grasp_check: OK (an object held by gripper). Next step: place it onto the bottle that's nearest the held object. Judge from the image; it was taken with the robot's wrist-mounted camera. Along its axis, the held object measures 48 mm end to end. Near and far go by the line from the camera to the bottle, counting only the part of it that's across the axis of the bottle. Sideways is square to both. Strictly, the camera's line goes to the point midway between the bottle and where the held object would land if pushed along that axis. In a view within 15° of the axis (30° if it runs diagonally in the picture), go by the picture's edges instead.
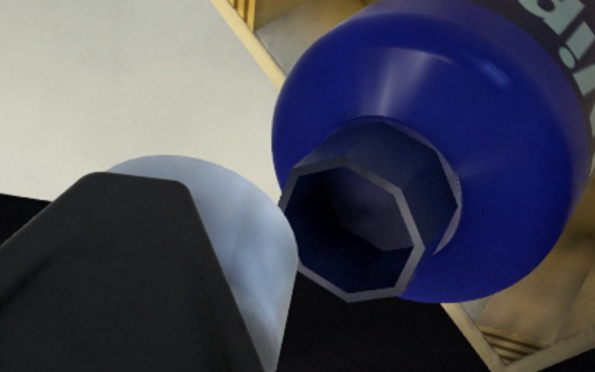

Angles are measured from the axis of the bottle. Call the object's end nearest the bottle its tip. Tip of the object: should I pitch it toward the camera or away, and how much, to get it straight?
Toward, 3.1°
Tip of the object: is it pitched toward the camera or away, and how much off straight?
Away, 3.1°
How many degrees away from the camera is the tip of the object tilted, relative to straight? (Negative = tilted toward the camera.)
3.1°
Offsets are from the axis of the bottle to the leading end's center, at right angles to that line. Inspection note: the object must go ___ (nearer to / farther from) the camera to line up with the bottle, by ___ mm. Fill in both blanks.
Nearer to, 1.6 mm
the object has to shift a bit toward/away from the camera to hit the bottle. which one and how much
toward, 1.6 mm
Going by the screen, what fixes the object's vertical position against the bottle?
Bring it lower
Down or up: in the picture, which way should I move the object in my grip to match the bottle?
down
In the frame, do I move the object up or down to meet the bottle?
down
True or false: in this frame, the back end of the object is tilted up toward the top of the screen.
False
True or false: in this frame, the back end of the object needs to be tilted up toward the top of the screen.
True
